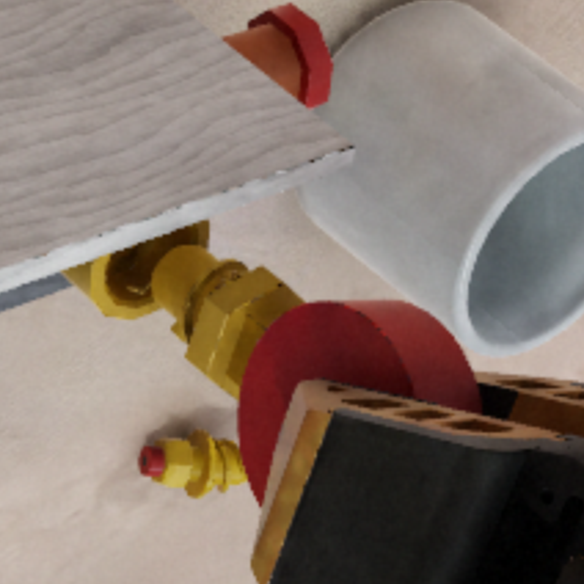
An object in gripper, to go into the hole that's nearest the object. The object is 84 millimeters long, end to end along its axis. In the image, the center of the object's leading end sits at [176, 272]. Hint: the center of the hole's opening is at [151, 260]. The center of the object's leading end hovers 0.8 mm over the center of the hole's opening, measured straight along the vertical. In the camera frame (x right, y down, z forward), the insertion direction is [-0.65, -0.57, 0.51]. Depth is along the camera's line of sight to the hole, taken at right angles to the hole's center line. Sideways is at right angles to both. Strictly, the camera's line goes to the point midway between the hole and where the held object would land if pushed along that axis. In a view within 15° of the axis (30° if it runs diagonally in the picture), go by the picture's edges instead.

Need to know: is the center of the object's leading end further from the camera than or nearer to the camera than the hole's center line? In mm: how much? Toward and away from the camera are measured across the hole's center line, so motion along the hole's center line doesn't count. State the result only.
Further, 7.6 mm

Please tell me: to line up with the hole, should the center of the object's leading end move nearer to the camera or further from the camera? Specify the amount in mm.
Nearer, 7.6 mm

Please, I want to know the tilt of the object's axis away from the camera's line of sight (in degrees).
49°

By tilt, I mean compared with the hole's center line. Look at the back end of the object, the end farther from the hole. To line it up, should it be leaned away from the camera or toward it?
Away

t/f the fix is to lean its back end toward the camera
false

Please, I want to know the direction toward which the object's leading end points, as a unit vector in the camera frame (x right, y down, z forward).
[-0.65, -0.53, 0.54]

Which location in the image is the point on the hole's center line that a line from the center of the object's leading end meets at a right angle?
[154, 262]

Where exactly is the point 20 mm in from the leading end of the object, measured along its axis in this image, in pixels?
[234, 320]

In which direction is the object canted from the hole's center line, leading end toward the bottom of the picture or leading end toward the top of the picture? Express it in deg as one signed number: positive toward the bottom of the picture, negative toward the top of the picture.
+2

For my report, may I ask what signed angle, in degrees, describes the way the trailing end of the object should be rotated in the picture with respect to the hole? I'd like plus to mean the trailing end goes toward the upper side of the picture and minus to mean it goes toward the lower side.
-2°

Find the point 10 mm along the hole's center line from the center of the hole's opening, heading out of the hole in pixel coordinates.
[180, 286]

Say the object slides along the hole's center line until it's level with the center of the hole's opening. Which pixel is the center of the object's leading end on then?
[174, 270]
